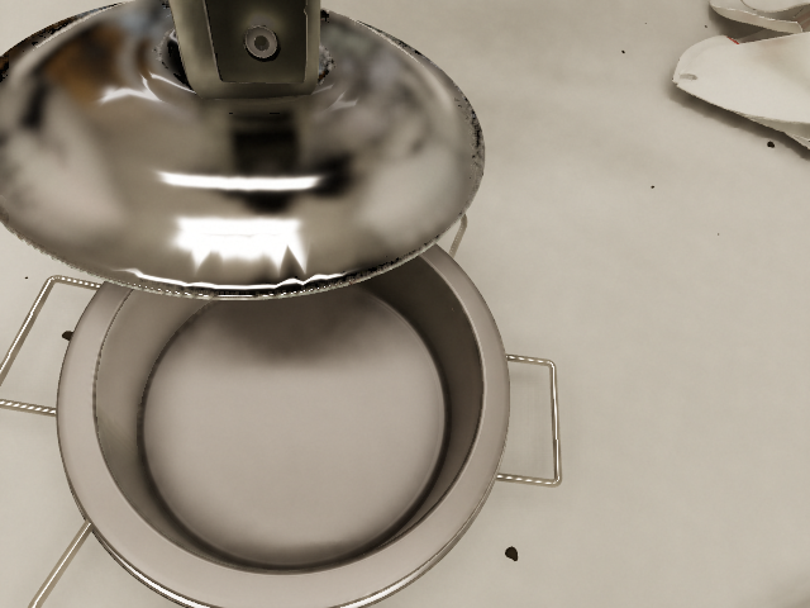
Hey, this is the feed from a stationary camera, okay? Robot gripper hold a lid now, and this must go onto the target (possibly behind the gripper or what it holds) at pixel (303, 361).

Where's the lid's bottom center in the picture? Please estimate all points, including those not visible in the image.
(251, 109)
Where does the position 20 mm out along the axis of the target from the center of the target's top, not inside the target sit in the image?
(304, 321)
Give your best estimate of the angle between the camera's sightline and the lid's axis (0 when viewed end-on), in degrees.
57°
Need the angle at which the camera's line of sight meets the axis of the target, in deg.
23°
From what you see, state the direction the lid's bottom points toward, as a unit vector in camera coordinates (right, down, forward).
[-0.17, 0.60, 0.78]
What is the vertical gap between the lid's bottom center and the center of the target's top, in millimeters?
34 mm
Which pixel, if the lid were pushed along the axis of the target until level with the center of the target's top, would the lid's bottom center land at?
(261, 216)
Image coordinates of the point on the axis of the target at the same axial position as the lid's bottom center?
(305, 282)
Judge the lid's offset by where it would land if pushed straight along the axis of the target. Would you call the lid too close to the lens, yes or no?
No
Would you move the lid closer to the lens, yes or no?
Yes
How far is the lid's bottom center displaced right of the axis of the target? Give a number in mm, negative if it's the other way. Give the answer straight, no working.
-8
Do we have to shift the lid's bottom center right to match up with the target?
Yes
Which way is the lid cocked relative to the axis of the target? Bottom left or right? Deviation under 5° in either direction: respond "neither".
neither
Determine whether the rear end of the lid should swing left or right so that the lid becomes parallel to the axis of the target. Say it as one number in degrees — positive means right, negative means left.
-1
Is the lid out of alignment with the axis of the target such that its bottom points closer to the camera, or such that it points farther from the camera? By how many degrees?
Closer, 8°
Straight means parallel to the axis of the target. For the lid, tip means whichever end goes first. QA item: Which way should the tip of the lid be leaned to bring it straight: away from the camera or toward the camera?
The tip should be leaned 8° away from the camera.
